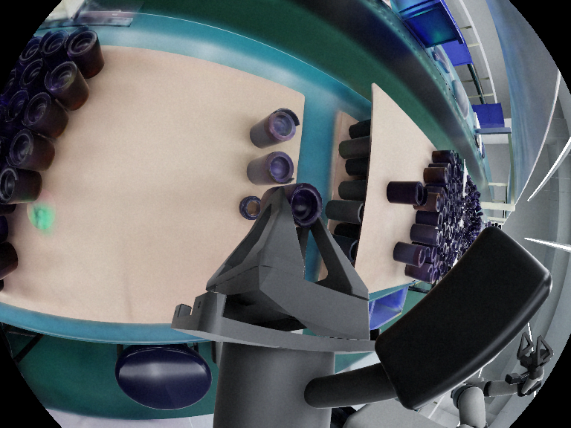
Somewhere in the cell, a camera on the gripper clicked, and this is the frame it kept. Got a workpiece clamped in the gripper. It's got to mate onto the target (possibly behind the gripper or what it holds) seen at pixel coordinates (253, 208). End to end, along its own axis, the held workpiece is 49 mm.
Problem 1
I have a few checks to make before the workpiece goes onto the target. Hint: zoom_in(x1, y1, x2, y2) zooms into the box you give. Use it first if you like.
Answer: zoom_in(220, 150, 330, 260)
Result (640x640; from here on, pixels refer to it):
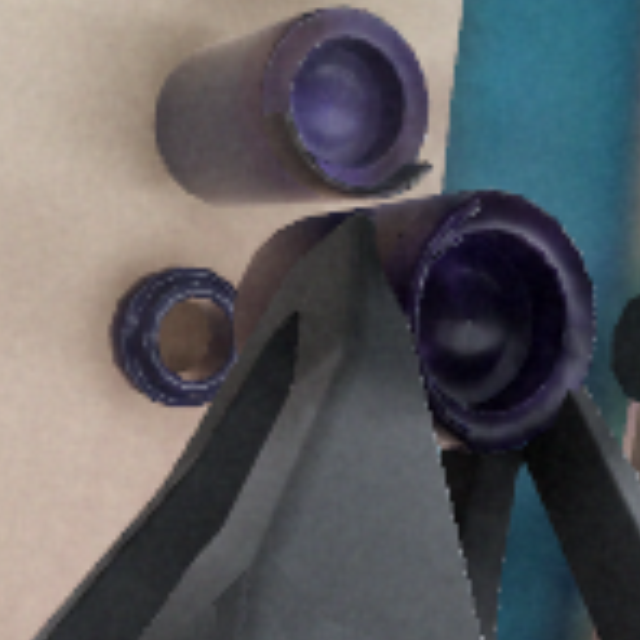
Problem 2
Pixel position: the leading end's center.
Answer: (329, 320)
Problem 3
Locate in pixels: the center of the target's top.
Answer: (197, 339)
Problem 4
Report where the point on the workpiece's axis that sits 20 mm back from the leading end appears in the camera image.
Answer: (396, 320)
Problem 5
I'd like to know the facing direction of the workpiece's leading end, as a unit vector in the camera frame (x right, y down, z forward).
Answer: [-0.47, -0.04, 0.88]
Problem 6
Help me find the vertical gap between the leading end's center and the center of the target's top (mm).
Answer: 41.1 mm
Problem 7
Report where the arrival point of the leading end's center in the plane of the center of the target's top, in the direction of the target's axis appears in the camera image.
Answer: (211, 307)
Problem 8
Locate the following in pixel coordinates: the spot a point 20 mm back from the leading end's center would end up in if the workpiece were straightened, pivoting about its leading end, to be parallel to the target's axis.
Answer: (406, 328)
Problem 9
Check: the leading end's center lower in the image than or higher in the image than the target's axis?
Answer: higher
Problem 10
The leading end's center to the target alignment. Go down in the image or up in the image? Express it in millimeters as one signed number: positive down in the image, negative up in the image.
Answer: 5.8
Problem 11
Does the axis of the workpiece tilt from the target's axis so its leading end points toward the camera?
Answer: no
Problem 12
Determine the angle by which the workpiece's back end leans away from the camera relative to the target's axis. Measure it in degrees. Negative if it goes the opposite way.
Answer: -4.6
